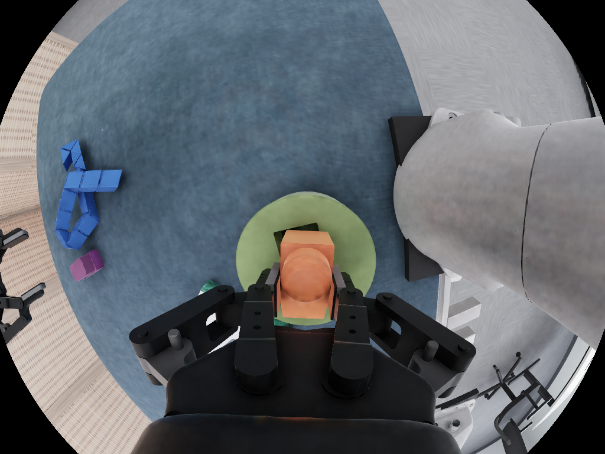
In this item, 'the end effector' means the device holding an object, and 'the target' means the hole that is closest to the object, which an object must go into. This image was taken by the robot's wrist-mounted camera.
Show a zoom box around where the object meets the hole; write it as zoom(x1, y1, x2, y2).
zoom(250, 200, 390, 340)
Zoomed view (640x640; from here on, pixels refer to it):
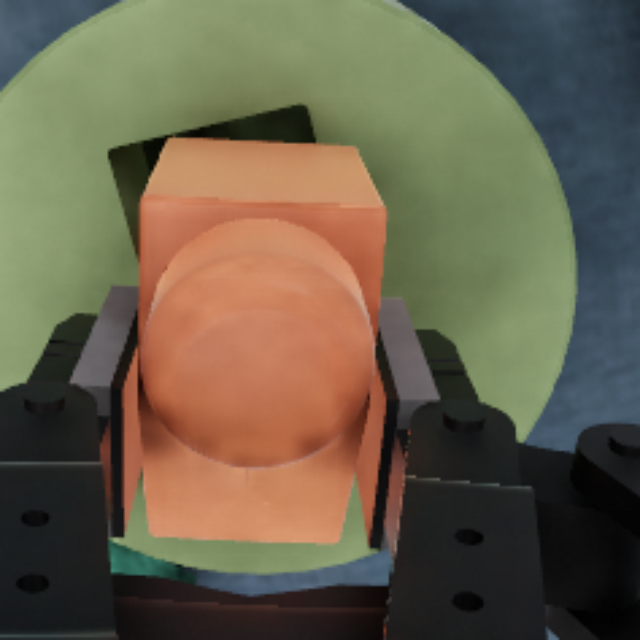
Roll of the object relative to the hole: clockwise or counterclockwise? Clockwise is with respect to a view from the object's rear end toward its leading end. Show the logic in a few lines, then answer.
Across its leading end, its midline runs from [163, 320] to [347, 328]
Matched to the hole, that would run from [166, 344] to [345, 304]
So it's rolled about 16° clockwise
Answer: Clockwise
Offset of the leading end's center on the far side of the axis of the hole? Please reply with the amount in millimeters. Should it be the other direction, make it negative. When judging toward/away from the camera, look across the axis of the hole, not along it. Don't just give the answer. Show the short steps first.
Leading end at [255, 325], hole at [253, 311]
Gap along the axis ≈ 1.4 mm
Pushed straight in, it lands at [255, 321]
Its miss has a component of 10.6 px away from the camera
Scale that way ≈ 5.4 px/mm
Offset = 10.6 / 5.4 = 2.0 mm
Answer: 2.0
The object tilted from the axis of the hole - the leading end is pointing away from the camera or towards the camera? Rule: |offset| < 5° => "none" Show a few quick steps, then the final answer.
Leading end at [255, 325]
50 mm back along its center line: [247, 476]
If it were straight, that would be at [244, 482]
The difference has a component of 6.2 px towards the camera
At about 6.77 px/mm, that's 6.2 / 6.77 = 0.9 mm
Its rear end leans asin(0.9 / 50) = 1° that way, so its leading end points away from the camera
Answer: none
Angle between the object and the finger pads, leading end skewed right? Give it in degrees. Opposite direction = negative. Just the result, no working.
1
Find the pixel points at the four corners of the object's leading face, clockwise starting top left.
[166, 136], [360, 144], [333, 489], [161, 480]
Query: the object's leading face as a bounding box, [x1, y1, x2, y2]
[161, 136, 360, 489]
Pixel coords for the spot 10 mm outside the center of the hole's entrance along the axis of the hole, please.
[252, 334]
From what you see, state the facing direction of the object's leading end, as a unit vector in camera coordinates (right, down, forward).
[0.03, -0.19, 0.98]
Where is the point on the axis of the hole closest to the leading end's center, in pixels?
[253, 314]
